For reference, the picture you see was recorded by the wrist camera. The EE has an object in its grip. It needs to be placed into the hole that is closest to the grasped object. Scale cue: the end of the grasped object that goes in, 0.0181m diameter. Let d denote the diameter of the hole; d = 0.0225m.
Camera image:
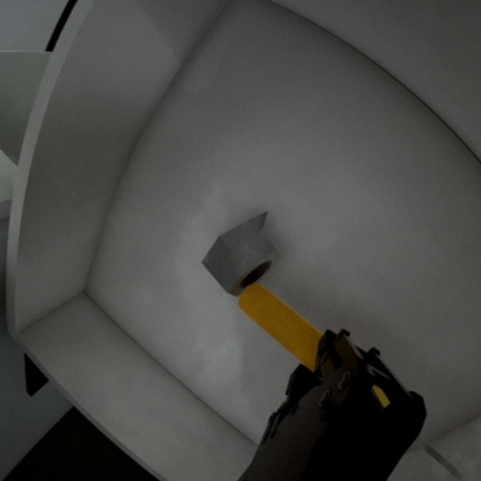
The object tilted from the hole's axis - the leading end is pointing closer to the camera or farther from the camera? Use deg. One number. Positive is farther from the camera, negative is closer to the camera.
3

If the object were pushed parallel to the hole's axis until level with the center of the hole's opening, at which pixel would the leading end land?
(241, 287)

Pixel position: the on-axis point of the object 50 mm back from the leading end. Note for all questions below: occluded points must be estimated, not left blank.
(317, 352)

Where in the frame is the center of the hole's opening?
(255, 274)

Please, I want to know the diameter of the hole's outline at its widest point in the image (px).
41 px

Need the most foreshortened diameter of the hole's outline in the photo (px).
10 px

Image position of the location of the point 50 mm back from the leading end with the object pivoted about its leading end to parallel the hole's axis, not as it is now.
(305, 363)

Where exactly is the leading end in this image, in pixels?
(245, 292)

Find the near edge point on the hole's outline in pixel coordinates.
(252, 270)

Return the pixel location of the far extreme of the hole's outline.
(258, 279)

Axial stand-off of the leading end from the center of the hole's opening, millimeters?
3 mm
